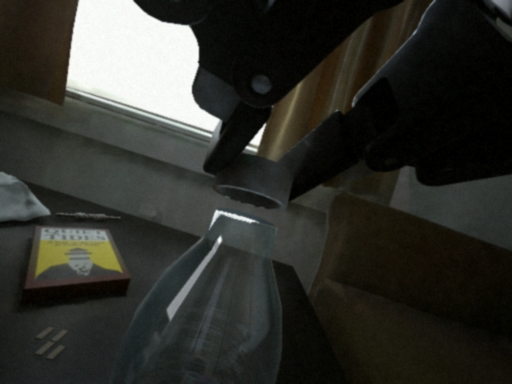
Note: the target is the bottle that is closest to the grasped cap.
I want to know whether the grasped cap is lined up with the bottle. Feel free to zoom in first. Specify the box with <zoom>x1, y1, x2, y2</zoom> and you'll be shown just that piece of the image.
<zoom>150, 110, 300, 260</zoom>
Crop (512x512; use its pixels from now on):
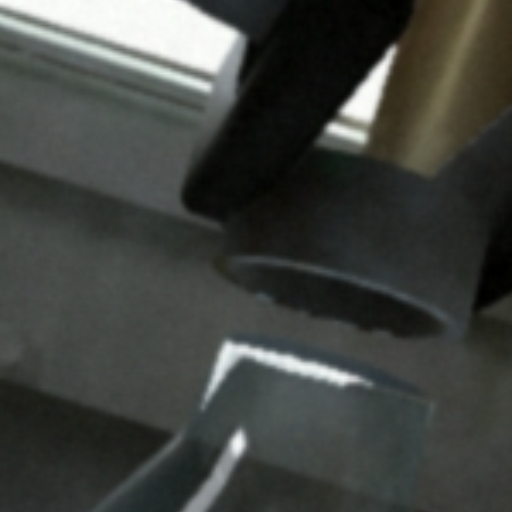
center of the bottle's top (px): [330, 368]
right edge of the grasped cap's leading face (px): [462, 338]
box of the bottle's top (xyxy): [224, 332, 434, 410]
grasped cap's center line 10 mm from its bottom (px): [361, 222]
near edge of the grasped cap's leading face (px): [344, 274]
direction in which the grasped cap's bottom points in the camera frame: [-0.26, 0.94, -0.22]
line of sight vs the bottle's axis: 80°
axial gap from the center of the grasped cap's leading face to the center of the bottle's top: 7.6 mm
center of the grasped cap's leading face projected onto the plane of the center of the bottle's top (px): [317, 365]
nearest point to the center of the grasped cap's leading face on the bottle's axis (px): [350, 306]
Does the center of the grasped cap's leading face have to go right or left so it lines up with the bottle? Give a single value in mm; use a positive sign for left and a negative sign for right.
-1.5
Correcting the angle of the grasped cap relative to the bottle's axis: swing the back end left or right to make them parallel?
right
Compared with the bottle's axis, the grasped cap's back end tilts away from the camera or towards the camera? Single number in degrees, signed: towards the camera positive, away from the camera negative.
-15
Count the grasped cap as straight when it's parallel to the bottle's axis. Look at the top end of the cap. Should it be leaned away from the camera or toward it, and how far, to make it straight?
Toward the camera, 15 degrees
